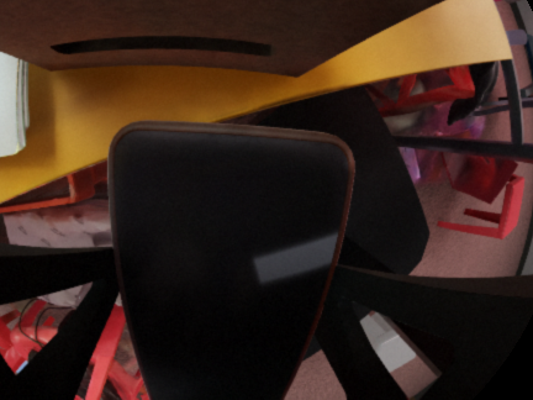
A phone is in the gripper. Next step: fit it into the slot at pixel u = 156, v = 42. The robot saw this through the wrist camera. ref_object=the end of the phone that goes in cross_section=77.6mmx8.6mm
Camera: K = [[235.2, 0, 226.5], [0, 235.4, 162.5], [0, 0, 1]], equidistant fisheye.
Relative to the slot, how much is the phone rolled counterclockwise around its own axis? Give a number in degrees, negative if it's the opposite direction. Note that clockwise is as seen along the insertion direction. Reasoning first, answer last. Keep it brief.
Across its leading end, its midline runs from [130, 119] to [339, 133]
Matched to the slot, that would run from [126, 118] to [334, 133]
So it's rolled about 6° counterclockwise
So: 6
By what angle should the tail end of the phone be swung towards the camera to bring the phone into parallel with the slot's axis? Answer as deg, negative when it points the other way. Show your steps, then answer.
Leading end at [236, 124]
50 mm back along its center line: [225, 276]
If it were straight, that would be at [225, 277]
The difference has a component of 1.1 px away from the camera
At about 1.66 px/mm, that's 1.1 / 1.66 = 0.7 mm
Its tail end leans asin(0.7 / 50) = 1° that way, so its leading end points towards the camera
So: 1
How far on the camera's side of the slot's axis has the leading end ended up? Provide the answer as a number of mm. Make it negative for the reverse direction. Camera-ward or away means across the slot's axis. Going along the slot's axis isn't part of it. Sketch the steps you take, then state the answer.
Leading end at [236, 124], slot at [156, 42]
Gap along the axis ≈ 26.1 mm
Pushed straight in, it lands at [241, 39]
Its miss has a component of 9.4 px towards the camera
Scale that way ≈ 1.2 px/mm
Offset = 9.4 / 1.2 = 7.8 mm
So: 7.8
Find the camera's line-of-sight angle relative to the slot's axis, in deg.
68°
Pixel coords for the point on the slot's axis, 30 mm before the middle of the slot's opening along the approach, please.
[147, 132]
